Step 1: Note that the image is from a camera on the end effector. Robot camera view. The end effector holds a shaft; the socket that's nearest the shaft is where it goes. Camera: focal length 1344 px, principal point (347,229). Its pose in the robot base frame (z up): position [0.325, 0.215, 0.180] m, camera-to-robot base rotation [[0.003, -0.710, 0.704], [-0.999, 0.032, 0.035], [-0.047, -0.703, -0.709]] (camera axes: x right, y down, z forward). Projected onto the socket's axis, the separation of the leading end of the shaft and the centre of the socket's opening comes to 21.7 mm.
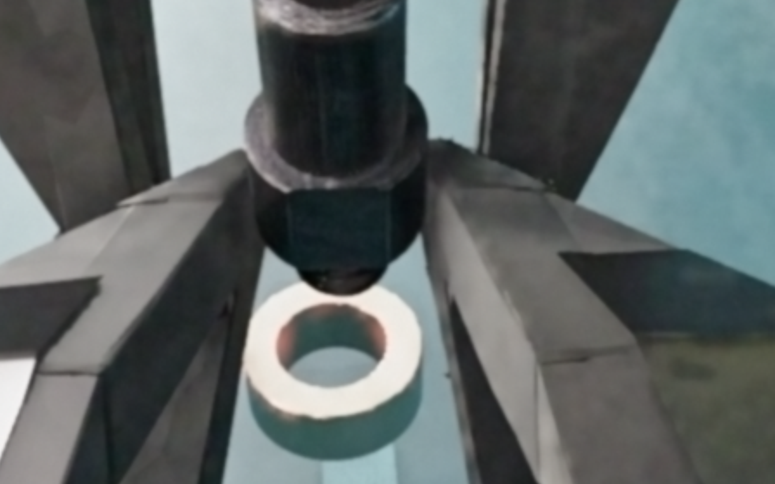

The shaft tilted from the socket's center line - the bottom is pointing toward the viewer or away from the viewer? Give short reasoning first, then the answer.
Bottom at (340,263)
30 mm back along its center line: (332,103)
If it were straight, that would be at (326,72)
The difference has a component of 28.2 px toward the viewer
At about 5.95 px/mm, that's 28.2 / 5.95 = 4.7 mm
Its top leans asin(4.7 / 30) = 9° that way, so its bottom points away from the viewer
Answer: Away
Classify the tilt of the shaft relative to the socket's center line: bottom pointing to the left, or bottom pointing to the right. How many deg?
Left, 1 degree
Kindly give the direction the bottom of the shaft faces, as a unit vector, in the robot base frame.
[0.16, 0.02, -0.99]
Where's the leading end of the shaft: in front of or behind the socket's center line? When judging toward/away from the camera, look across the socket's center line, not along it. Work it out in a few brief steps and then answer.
Bottom at (340,263), socket at (331,344)
Gap along the axis ≈ 21.7 mm
Pushed straight in, it lands at (349,373)
Its miss has a component of 31.0 px toward the viewer
Scale that way ≈ 5.69 px/mm
Offset = 31.0 / 5.69 = 5.4 mm
Answer: In front
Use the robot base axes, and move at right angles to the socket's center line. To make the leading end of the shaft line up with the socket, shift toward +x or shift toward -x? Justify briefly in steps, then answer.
Move to the right ≈ -2.0 mm, along [0.07, -1.00, 0.00]
Move away from the viewer ≈ 5.5 mm, along [1.00, 0.07, 0.00]
x: -2.0 × 0.07 + 5.5 × 1.0 = 5.4 mm
Answer: +x
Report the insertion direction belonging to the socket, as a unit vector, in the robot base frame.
[0.00, 0.00, -1.00]
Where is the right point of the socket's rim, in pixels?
(387,339)
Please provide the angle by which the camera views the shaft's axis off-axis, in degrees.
34 degrees
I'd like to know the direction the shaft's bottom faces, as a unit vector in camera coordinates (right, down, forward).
[0.02, 0.58, 0.81]
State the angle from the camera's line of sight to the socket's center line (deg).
40 degrees
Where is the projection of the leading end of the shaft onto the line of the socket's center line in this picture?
(322,233)
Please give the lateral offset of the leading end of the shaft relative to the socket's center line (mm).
5.8 mm
